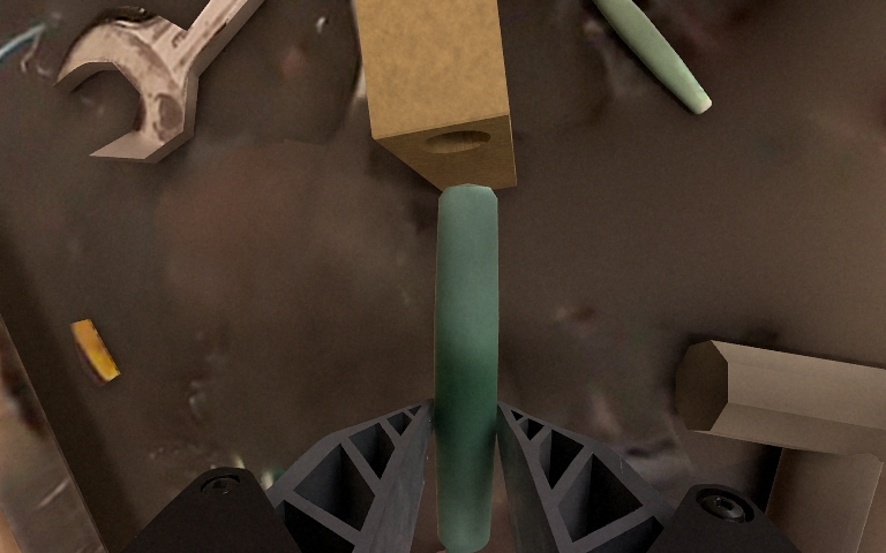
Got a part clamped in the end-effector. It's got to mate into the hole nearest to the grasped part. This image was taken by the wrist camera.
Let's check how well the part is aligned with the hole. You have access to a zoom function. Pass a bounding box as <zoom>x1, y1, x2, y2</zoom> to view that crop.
<zoom>260, 40, 590, 370</zoom>
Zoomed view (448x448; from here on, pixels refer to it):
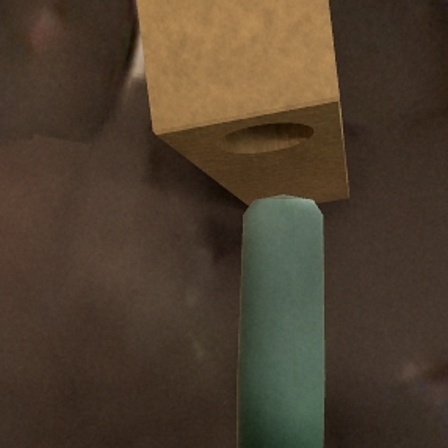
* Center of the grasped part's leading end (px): (283, 194)
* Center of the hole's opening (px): (265, 139)
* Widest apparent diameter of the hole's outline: 98 px
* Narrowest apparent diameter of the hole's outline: 28 px
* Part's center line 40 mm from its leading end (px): (279, 415)
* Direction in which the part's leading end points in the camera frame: [0.01, -0.99, -0.14]
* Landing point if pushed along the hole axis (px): (276, 140)
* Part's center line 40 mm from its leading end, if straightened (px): (310, 420)

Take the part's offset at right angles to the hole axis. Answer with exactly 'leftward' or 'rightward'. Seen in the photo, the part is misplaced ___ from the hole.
rightward

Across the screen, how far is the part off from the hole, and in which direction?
2.0 mm to the right

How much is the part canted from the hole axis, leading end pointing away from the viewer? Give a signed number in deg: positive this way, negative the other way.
-6

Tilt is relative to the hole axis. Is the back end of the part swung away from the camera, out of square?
Yes

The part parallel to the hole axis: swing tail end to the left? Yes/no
No

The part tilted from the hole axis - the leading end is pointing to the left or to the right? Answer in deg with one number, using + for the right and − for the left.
8
